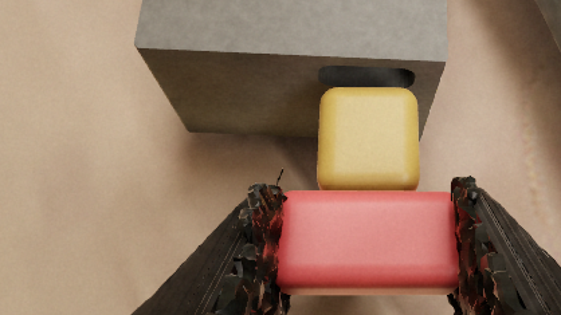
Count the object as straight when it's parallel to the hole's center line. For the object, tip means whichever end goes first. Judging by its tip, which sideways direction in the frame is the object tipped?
Left
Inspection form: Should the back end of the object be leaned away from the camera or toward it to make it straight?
The back end should be leaned 4° away from the camera.
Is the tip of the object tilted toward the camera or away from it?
away
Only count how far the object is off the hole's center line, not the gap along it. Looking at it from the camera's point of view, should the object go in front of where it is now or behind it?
behind
